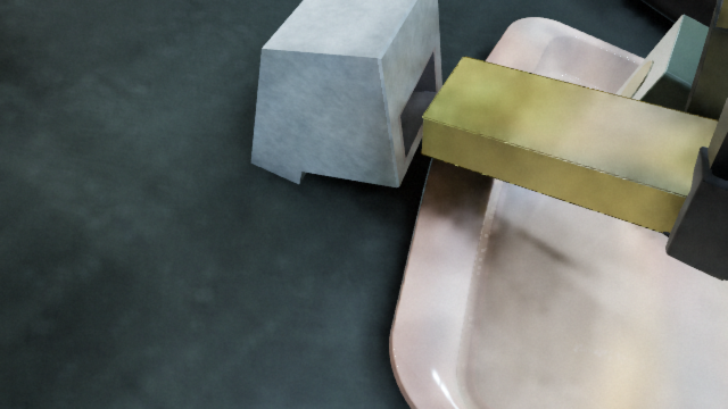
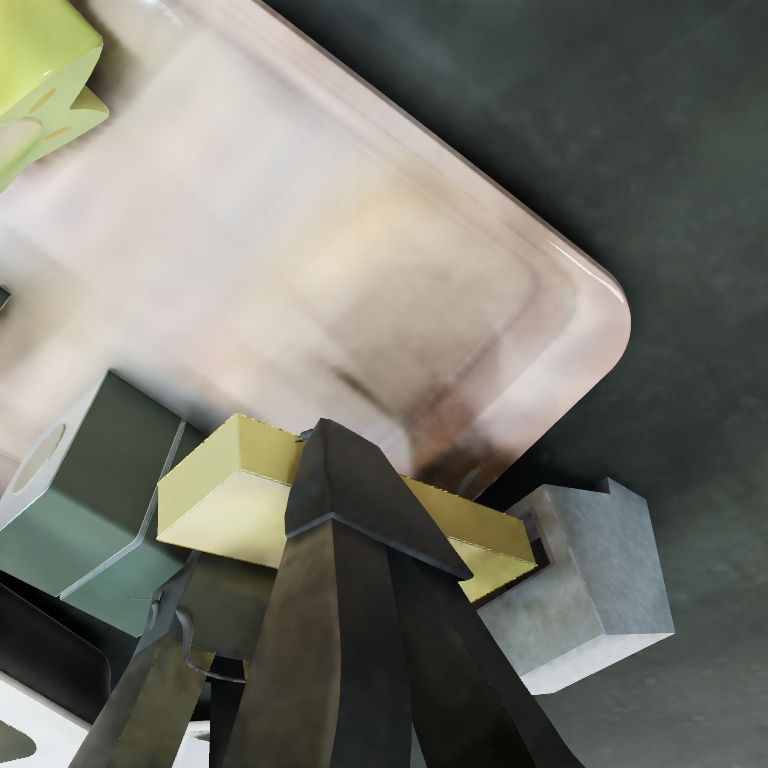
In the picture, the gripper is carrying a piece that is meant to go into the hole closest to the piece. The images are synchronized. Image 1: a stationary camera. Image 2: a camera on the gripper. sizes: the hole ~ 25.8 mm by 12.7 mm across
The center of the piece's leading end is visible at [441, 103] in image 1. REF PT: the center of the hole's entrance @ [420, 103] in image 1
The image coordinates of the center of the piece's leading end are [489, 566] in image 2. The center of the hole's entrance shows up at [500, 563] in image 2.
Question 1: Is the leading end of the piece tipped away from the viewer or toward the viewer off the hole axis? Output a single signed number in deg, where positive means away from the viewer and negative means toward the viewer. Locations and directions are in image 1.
1.4
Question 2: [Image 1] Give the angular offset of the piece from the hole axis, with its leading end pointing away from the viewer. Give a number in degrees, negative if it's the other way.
1.4
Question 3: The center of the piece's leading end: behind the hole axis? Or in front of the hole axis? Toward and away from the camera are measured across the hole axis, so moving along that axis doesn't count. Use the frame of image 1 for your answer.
In front
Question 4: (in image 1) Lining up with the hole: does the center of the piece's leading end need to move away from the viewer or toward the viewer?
Away
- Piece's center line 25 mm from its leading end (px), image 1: [549, 134]
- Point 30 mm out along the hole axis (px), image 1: [550, 117]
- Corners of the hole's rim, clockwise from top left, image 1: [433, 50], [436, 93], [405, 158], [400, 116]
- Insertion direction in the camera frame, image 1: [-0.92, -0.17, 0.35]
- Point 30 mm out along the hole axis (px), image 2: [402, 558]
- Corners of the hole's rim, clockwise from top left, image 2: [456, 562], [529, 512], [550, 563], [473, 612]
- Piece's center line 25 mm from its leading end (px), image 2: [412, 543]
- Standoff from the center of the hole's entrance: 6 mm
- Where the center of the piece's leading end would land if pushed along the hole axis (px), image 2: [507, 567]
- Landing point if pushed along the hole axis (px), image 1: [417, 101]
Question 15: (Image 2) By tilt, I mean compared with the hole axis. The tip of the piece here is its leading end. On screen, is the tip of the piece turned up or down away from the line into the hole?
down
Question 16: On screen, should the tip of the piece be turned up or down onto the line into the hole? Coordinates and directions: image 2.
up
